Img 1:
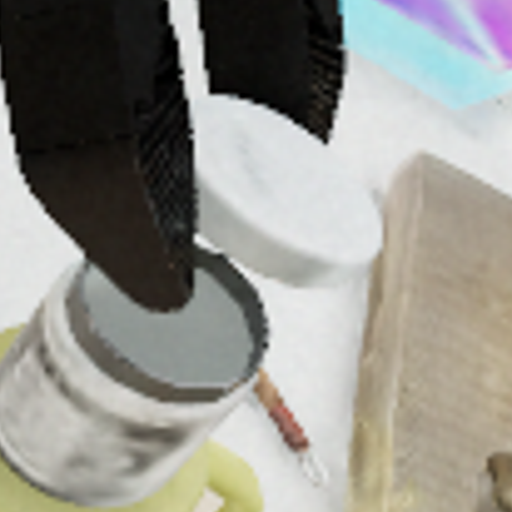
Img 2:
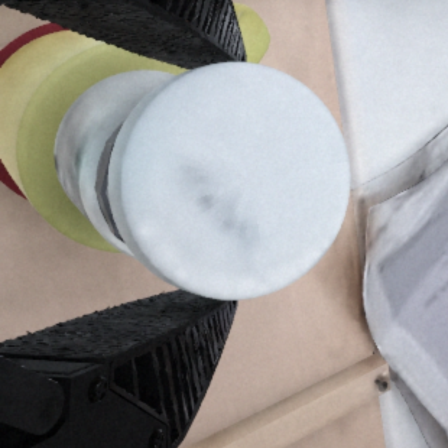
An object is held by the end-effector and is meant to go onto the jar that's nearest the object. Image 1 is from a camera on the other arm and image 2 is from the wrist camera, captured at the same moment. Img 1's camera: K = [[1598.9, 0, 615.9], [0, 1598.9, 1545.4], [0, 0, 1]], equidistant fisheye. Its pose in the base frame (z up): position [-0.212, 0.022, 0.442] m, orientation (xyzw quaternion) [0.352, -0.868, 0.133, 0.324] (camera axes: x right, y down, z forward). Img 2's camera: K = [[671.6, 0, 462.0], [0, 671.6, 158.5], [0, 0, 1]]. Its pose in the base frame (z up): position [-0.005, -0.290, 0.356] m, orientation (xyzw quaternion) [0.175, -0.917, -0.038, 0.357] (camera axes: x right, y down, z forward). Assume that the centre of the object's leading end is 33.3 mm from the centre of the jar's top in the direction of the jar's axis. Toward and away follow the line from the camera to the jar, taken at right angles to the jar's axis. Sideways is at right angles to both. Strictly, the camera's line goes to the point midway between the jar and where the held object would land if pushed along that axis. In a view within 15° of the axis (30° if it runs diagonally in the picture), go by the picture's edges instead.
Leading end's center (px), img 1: [255, 204]
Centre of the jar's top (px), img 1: [177, 307]
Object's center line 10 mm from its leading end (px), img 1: [283, 177]
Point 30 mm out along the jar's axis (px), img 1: [240, 235]
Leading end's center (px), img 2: [232, 180]
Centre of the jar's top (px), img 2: [198, 183]
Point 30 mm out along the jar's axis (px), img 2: [237, 208]
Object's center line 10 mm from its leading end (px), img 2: [249, 180]
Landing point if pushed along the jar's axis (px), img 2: [189, 155]
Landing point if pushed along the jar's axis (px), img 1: [185, 284]

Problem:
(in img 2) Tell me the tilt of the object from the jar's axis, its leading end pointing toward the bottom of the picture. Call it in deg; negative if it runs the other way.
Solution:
+11

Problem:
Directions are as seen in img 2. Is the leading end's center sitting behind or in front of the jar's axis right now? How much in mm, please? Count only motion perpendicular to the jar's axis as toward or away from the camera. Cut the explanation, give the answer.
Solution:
In front, 7.1 mm

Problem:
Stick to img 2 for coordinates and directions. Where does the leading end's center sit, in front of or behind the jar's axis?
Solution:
In front
